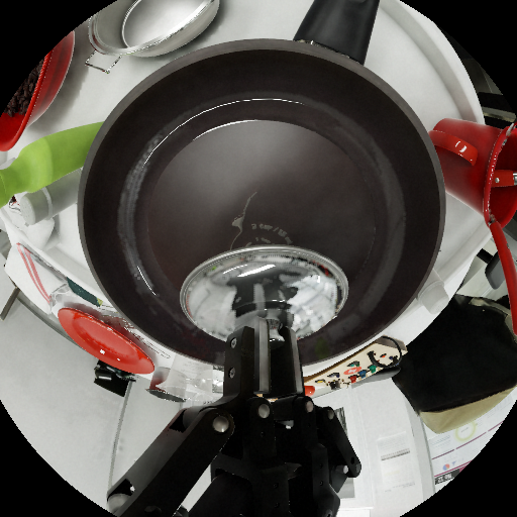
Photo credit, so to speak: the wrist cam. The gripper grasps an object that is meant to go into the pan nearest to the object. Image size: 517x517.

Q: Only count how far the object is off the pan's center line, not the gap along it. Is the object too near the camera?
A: Yes
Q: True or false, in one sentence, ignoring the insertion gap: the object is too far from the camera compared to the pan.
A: False, it is not too far from the camera.
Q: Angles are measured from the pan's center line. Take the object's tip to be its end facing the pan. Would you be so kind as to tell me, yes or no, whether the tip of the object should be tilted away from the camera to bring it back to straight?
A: Yes
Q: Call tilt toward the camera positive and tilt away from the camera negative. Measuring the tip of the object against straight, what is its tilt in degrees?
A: +7°
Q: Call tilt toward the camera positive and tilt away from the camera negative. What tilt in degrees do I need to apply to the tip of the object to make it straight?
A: -7°
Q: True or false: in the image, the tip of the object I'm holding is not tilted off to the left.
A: False
